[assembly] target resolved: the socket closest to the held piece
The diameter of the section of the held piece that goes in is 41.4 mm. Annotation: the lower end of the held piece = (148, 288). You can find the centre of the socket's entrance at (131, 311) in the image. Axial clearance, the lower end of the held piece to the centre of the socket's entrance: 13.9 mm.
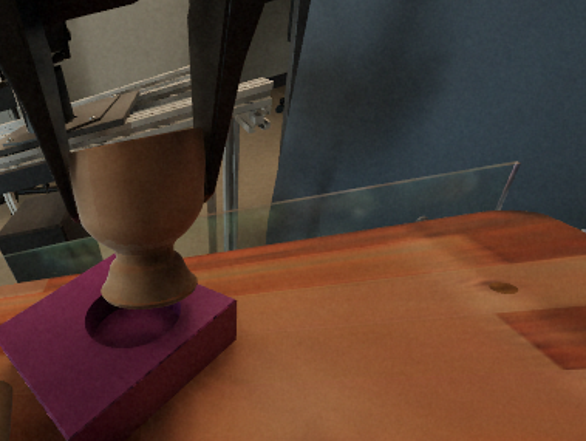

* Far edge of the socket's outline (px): (125, 284)
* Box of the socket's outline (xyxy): [84, 282, 180, 348]
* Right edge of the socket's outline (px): (179, 300)
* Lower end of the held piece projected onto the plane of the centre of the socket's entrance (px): (153, 311)
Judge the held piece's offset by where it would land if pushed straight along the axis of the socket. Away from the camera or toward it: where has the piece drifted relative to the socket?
Toward it
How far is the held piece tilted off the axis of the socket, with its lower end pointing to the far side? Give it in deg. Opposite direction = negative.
-12.1
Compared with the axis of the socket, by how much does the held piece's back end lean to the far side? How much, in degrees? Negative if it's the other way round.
12.1
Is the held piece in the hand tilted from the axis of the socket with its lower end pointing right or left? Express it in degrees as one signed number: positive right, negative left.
-5.5
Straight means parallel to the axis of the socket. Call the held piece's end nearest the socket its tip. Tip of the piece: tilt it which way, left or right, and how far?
5.5° to the right
